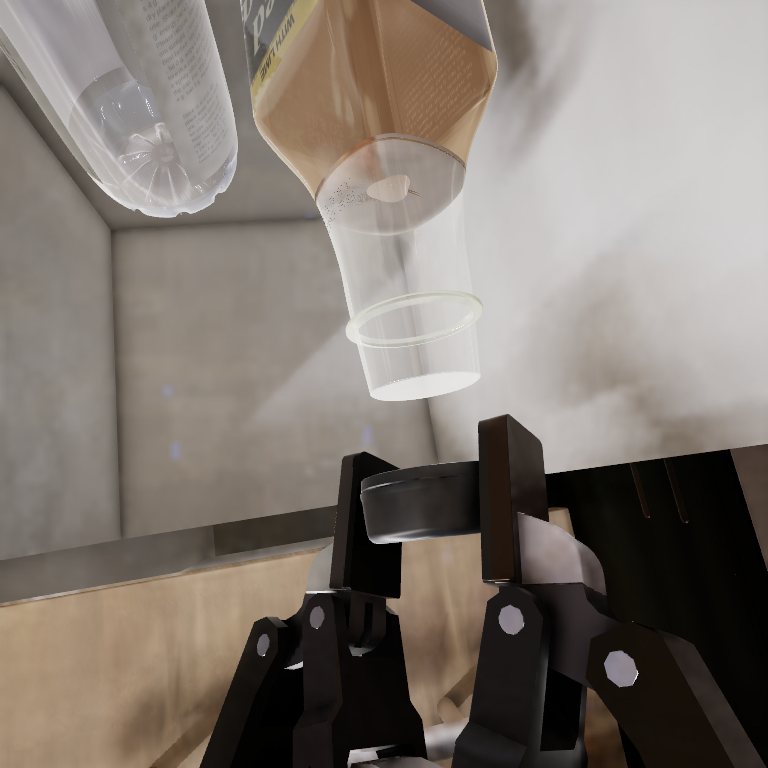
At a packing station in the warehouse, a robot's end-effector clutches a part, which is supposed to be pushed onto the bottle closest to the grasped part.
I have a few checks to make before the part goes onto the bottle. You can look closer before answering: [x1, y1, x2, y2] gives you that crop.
[340, 310, 610, 580]
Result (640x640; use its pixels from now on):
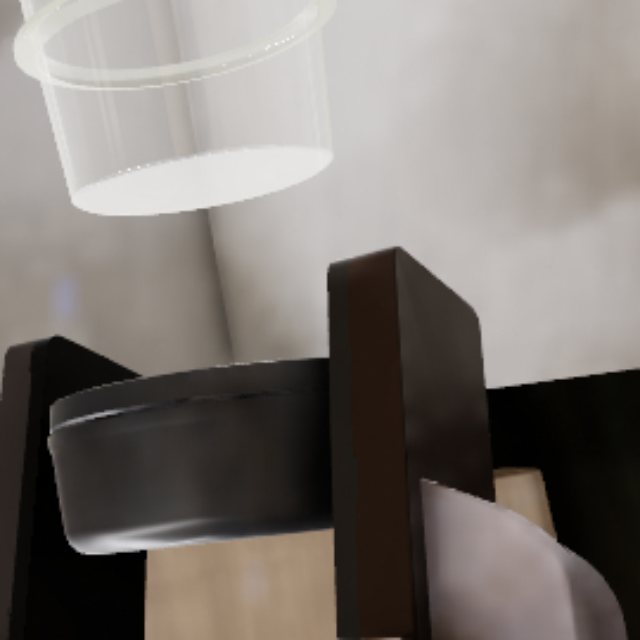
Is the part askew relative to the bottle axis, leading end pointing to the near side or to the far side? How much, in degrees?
5° to the far side
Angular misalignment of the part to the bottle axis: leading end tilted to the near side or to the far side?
far side
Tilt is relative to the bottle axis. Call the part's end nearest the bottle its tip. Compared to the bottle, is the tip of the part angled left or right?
Right.
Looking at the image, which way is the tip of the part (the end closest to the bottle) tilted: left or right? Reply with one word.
right
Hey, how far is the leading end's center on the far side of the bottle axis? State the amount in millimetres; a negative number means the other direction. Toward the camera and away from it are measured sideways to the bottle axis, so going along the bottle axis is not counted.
1.6
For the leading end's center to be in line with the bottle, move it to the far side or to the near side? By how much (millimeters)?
1.6 mm to the near side
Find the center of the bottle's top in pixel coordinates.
[202, 186]
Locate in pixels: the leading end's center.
[222, 388]
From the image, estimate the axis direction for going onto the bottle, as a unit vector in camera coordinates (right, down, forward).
[-0.15, -0.96, 0.23]
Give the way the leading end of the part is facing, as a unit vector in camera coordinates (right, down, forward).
[-0.10, -0.95, 0.30]
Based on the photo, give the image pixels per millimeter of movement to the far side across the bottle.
1.7
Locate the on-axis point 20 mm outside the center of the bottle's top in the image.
[232, 357]
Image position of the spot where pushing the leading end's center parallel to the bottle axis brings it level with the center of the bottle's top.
[188, 191]
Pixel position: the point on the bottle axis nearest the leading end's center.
[237, 385]
